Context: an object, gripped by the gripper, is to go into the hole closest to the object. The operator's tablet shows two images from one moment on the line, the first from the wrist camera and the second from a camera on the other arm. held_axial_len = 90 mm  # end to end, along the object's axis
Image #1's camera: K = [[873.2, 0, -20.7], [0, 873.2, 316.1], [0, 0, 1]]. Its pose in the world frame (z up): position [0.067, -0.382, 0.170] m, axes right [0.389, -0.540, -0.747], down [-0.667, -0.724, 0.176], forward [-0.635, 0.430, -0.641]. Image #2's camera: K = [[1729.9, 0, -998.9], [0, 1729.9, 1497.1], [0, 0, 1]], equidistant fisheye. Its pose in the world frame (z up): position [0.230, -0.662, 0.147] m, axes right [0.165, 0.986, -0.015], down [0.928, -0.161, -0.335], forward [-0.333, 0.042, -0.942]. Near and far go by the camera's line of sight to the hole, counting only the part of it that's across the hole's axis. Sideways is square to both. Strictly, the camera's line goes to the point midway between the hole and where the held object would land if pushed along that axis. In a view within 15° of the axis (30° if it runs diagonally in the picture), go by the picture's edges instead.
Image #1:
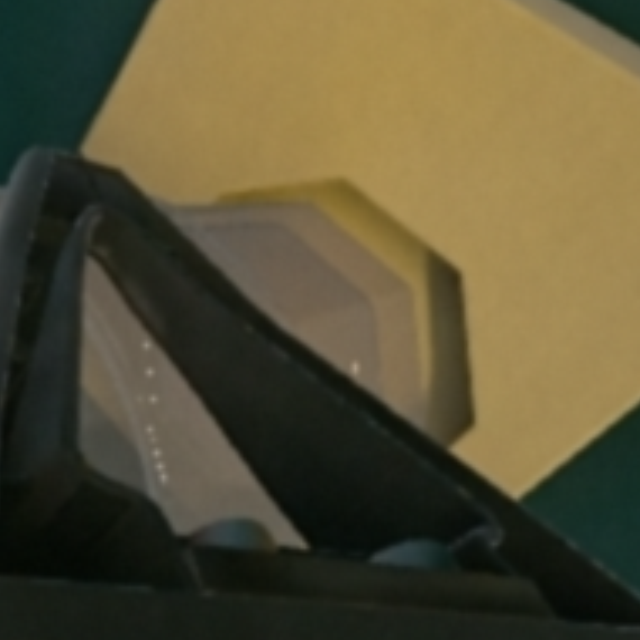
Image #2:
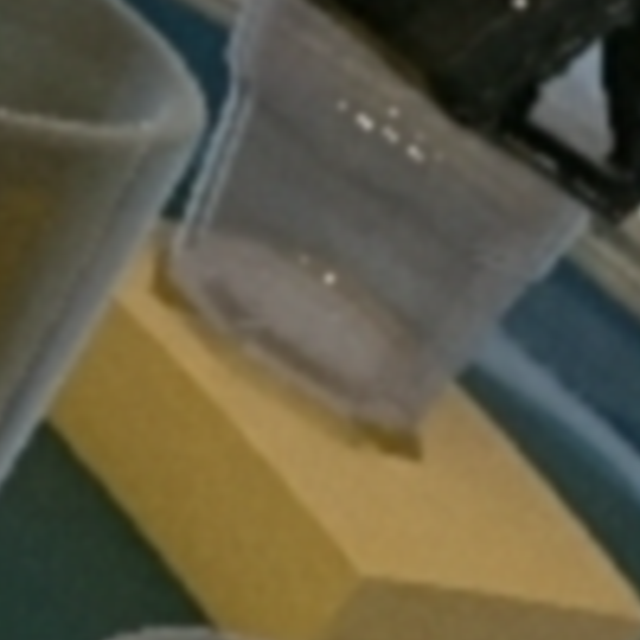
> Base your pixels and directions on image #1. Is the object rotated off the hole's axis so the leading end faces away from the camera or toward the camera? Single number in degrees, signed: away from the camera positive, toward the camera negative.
-0.6
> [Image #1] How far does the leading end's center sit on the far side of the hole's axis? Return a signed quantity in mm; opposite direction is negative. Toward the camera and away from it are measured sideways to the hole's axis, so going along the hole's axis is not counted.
3.8
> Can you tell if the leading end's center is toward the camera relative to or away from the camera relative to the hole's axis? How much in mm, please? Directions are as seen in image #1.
away, 3.8 mm
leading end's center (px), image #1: (272, 352)
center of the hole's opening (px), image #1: (295, 347)
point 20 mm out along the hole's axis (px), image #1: (243, 367)
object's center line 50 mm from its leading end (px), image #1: (120, 407)
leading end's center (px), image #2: (292, 334)
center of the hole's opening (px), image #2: (289, 350)
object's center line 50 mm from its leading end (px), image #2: (387, 162)
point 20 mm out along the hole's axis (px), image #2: (327, 283)
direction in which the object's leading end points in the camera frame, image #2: [0.00, 0.34, 0.94]
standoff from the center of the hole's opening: 2.6 mm
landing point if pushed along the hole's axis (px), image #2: (287, 343)
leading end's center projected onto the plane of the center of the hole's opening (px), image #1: (279, 349)
